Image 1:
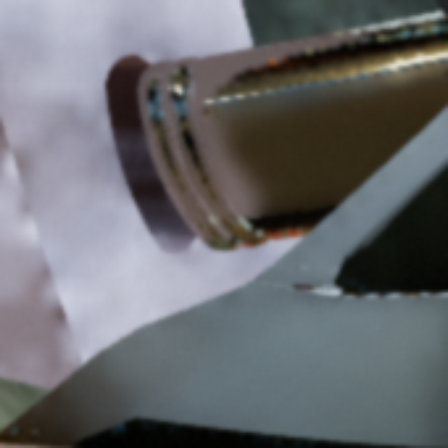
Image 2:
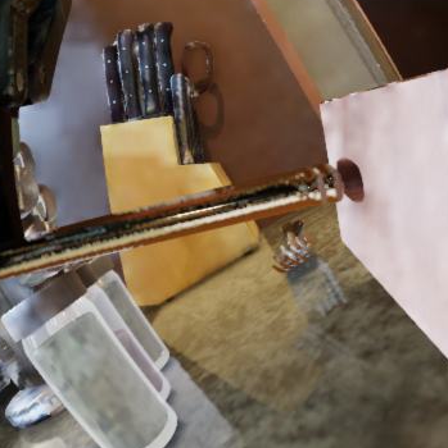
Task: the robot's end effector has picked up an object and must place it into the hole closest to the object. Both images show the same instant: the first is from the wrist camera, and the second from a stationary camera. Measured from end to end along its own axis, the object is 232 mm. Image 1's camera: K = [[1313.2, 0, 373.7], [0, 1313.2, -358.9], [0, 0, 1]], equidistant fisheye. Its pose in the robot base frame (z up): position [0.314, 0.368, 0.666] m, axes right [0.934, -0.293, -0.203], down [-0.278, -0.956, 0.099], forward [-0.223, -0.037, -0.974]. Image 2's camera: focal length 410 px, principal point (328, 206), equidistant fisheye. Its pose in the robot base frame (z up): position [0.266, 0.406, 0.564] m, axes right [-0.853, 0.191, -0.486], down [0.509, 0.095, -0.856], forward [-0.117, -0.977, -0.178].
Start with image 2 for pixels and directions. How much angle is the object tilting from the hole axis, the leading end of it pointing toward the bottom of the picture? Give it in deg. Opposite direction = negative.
-1.5
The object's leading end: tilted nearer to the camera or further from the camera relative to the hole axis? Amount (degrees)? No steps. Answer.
Further, 7.8°
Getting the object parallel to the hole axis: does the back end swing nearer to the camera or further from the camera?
Further
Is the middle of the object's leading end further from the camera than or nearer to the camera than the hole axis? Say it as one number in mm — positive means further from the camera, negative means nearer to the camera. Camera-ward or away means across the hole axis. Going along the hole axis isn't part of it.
0.2
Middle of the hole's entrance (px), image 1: (154, 155)
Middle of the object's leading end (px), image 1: (176, 160)
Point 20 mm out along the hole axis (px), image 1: (304, 158)
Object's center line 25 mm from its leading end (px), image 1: (364, 127)
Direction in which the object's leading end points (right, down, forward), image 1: [-0.78, 0.36, 0.52]
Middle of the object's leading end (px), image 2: (333, 180)
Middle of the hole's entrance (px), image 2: (348, 179)
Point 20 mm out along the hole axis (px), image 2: (259, 197)
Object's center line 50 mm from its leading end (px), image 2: (106, 234)
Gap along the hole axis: 3.4 mm
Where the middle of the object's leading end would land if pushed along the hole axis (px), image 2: (348, 177)
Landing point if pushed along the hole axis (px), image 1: (152, 159)
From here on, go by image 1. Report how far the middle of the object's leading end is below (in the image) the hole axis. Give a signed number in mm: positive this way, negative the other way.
0.4
